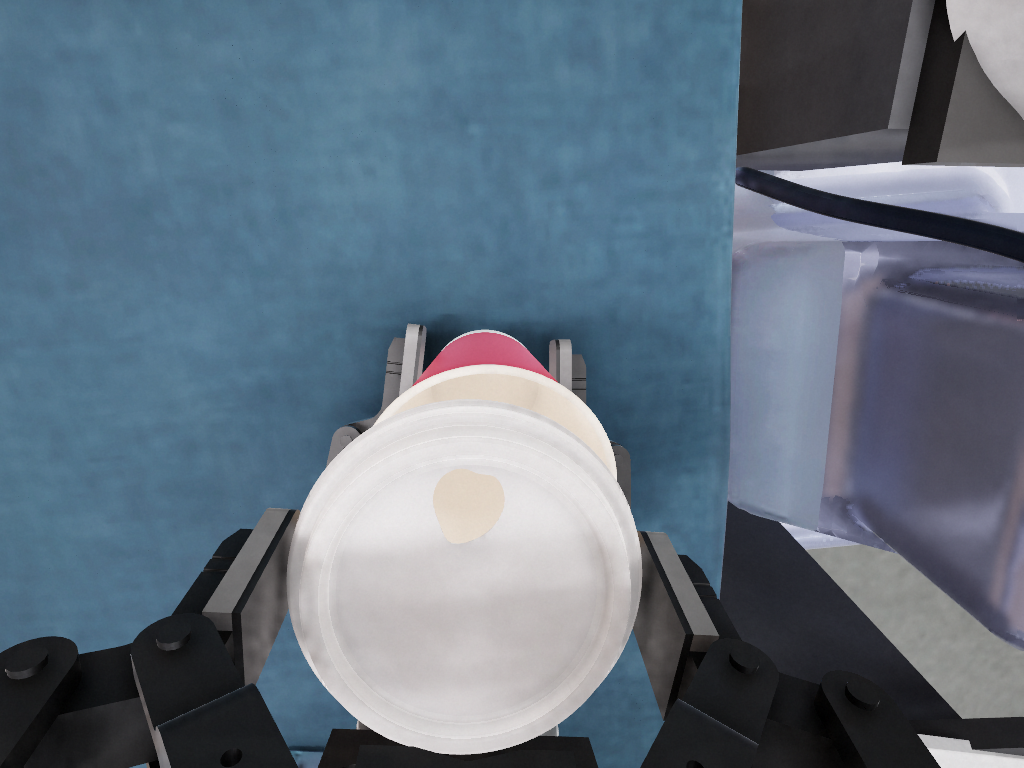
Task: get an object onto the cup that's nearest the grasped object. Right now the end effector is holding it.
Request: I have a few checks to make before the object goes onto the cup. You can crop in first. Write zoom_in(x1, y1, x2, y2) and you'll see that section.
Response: zoom_in(180, 138, 810, 768)
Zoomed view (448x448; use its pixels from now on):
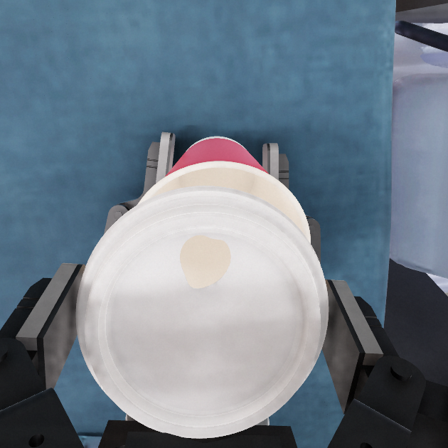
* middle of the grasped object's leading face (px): (205, 308)
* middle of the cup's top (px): (219, 251)
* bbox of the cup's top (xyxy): [125, 162, 311, 329]
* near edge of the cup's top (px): (220, 161)
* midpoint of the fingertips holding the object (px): (205, 286)
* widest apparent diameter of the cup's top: 187 px
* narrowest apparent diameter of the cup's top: 167 px
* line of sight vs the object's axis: 23.2 deg
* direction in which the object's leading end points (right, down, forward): [-0.08, -0.09, 0.99]
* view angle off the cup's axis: 28.1 deg
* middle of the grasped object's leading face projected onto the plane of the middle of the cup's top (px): (207, 252)
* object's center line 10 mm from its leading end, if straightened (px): (204, 327)
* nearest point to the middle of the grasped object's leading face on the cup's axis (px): (220, 307)
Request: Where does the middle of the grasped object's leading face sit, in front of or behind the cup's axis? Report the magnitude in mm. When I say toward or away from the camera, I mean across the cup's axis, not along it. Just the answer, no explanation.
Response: behind, 0.3 mm
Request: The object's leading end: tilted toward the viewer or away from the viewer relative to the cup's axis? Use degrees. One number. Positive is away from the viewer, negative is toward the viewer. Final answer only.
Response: 12.3
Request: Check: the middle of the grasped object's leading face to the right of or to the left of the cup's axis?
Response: left
